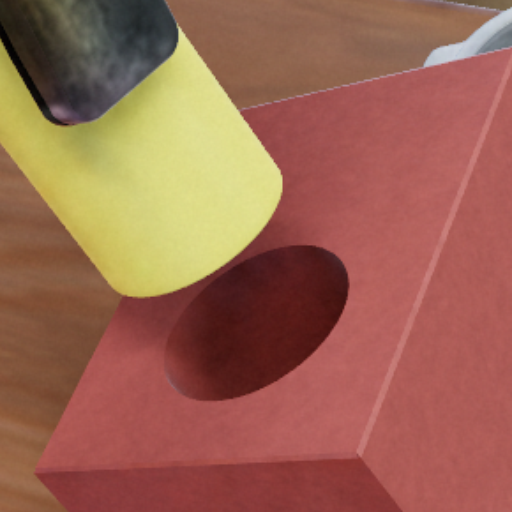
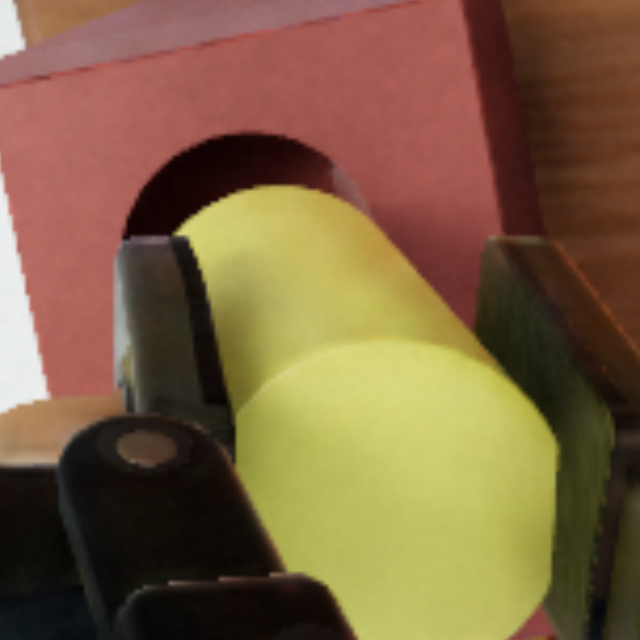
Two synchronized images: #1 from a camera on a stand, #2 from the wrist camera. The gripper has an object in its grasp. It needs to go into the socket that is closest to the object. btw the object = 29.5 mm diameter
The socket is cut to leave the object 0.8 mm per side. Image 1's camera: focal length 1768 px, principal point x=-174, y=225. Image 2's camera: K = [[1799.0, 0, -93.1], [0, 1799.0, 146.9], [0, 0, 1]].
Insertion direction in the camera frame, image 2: [0.09, -0.14, 0.99]
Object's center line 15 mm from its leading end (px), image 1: x=138, y=152
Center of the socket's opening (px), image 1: x=253, y=321
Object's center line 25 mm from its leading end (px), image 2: x=313, y=383
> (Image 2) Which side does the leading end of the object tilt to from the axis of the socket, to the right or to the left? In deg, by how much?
2° left
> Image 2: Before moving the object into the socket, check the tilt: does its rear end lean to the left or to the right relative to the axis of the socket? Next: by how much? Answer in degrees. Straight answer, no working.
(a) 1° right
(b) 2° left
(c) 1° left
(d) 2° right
d
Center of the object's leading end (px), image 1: x=193, y=227
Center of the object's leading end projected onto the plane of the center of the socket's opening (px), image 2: x=260, y=280
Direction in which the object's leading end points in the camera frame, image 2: [0.05, -0.18, 0.98]
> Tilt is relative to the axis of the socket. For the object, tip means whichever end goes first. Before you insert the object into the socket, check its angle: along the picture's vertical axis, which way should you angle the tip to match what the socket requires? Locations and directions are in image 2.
Down
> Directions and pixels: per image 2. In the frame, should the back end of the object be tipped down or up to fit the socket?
up
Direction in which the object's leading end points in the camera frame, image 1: [0.60, 0.72, 0.35]
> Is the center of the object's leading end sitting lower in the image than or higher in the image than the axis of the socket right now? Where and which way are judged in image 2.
Lower
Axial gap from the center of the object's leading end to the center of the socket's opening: 18 mm
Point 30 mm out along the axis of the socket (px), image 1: x=144, y=181
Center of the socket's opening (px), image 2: x=248, y=258
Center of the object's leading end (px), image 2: x=276, y=313
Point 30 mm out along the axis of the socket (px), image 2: x=276, y=315
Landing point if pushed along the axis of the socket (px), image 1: x=255, y=307
